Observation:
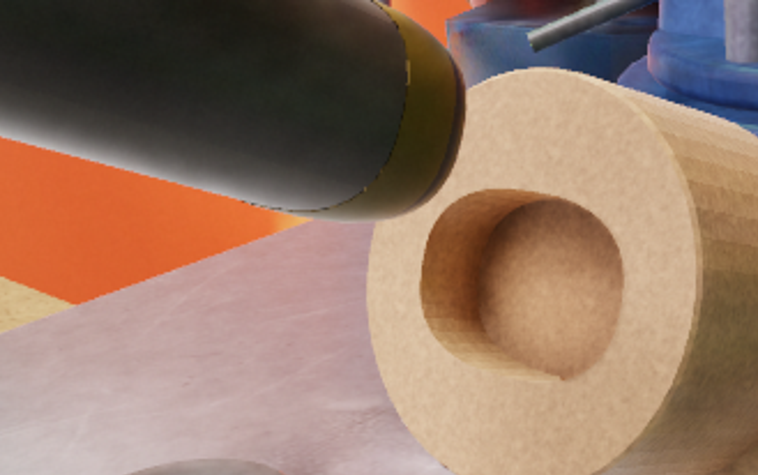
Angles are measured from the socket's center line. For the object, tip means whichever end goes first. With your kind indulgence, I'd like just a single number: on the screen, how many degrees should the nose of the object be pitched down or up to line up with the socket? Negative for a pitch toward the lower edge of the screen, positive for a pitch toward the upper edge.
+5°
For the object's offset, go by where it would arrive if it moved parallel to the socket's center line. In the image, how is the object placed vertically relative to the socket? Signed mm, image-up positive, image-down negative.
+14.8 mm
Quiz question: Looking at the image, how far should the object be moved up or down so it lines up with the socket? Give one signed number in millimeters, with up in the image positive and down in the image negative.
-14.8 mm
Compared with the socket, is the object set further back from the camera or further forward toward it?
Further forward
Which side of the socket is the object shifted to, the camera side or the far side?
The camera side, 2.6 mm.
